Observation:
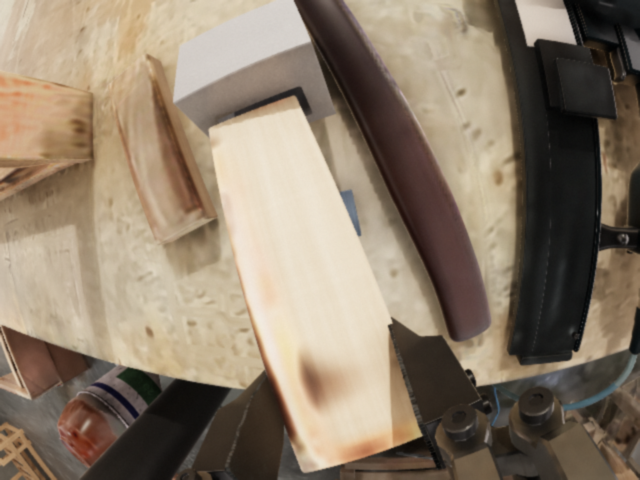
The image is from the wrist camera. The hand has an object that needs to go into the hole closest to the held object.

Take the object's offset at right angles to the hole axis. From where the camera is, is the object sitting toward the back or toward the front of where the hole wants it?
front

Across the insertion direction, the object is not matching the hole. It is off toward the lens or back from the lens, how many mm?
Toward the lens, 1.6 mm.

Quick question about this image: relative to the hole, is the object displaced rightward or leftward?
It's displaced leftward.

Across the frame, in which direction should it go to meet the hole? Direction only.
right

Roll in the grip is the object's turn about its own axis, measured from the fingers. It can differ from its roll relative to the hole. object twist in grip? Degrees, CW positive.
+8.7°

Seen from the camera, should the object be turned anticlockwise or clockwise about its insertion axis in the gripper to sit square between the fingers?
Anticlockwise

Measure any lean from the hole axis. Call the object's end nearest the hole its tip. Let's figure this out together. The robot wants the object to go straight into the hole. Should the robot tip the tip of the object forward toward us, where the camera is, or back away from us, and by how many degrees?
Forward toward us, 4.2 degrees.

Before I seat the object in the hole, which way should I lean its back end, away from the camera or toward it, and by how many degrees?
Away from the camera, by 4.2 degrees.

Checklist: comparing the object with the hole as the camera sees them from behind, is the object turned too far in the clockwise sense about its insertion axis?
Yes

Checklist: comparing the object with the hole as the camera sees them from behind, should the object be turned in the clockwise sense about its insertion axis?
No

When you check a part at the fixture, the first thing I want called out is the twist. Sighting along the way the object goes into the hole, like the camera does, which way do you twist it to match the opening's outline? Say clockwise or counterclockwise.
counterclockwise

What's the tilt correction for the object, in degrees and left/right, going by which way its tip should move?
5.4° right

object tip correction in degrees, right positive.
5.4
